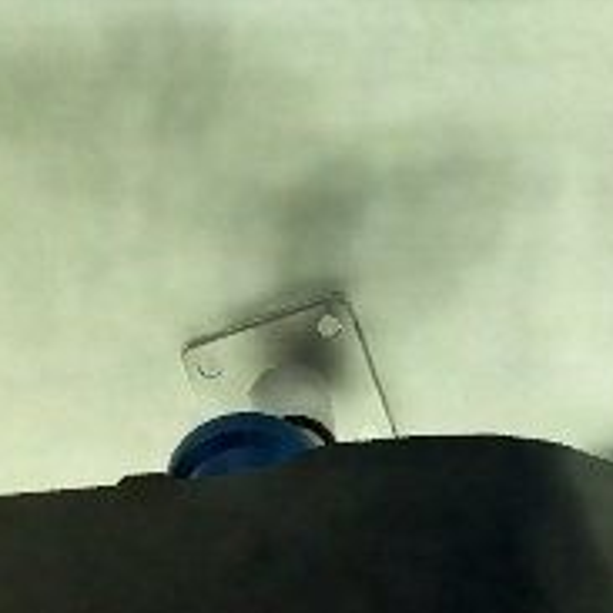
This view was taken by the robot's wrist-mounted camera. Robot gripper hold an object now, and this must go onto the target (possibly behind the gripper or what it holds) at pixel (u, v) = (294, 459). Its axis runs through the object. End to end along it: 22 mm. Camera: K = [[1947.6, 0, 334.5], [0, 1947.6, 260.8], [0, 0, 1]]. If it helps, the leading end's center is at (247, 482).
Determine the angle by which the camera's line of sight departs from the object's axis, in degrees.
29
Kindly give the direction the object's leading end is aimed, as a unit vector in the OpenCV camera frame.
[-0.03, -0.38, 0.92]
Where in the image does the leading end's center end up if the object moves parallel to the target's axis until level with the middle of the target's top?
(246, 462)
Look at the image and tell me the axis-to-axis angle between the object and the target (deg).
7
